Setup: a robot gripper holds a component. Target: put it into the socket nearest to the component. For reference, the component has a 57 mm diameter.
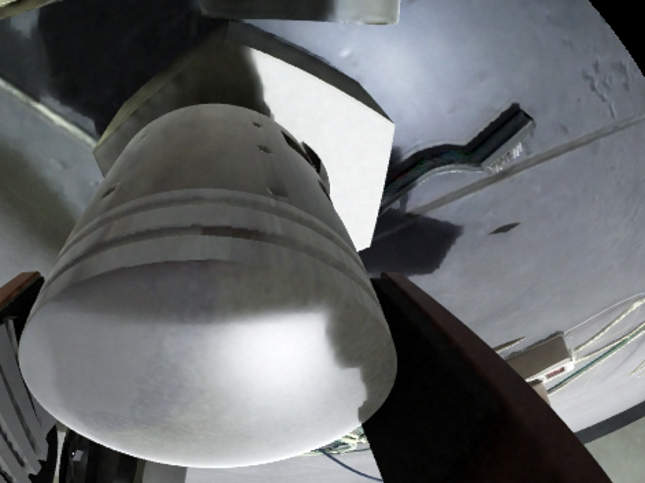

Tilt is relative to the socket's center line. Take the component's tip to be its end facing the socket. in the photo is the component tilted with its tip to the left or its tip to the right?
left
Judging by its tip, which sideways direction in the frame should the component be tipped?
Right
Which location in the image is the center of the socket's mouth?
(248,197)
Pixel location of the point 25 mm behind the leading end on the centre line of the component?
(211,261)
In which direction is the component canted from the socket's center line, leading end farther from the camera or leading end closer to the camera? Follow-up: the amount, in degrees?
9° farther
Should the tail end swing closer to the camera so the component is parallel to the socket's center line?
no
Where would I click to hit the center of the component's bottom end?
(214,204)
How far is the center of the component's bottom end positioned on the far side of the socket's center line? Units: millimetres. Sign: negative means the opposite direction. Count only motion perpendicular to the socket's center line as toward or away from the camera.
-16
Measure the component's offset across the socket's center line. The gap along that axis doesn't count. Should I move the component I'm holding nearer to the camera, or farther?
I should move it farther.
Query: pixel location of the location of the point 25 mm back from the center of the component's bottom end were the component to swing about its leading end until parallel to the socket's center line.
(209,273)
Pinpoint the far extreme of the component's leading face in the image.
(216,281)
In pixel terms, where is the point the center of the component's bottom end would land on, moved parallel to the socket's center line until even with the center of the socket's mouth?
(217,160)
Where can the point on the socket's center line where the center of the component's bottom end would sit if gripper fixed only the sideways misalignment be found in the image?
(250,245)
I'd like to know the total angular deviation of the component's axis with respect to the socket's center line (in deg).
9
